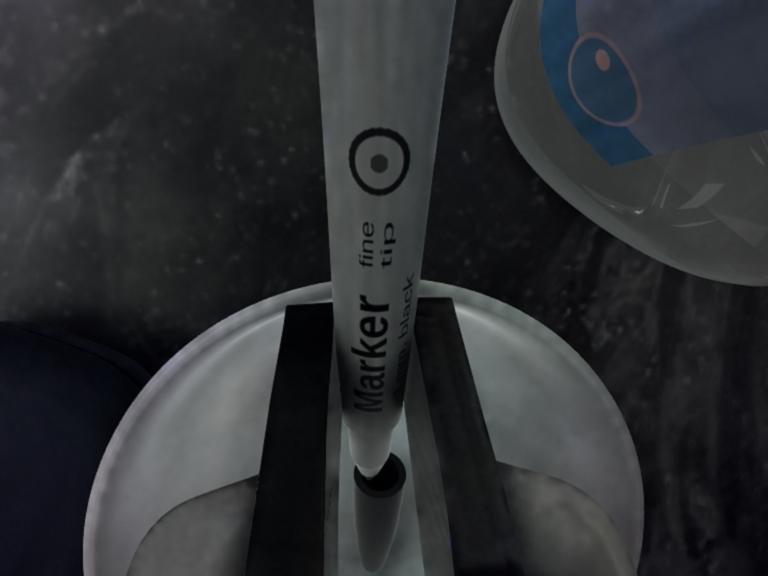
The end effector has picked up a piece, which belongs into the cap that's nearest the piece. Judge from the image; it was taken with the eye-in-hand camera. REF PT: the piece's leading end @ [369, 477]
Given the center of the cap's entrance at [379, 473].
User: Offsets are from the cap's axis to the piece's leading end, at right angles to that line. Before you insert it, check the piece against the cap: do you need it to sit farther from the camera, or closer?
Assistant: Farther
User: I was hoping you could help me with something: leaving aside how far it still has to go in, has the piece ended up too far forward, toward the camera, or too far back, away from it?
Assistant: forward
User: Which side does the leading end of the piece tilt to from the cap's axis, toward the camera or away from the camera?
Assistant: away
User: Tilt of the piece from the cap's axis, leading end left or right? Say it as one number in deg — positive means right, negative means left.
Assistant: 0
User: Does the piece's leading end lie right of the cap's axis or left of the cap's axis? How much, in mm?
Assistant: left, 2.5 mm
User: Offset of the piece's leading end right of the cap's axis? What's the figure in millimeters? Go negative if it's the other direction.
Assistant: -2.5
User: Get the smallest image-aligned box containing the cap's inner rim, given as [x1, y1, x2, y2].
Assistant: [360, 456, 398, 491]
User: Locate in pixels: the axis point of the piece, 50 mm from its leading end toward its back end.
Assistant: [372, 361]
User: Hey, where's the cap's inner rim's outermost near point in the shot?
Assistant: [378, 491]
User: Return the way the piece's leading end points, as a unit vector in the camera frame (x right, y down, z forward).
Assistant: [-0.04, 0.67, 0.74]
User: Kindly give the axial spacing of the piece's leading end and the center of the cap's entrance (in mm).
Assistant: 3.8 mm
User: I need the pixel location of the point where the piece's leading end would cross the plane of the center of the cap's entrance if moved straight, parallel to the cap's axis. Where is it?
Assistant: [368, 486]
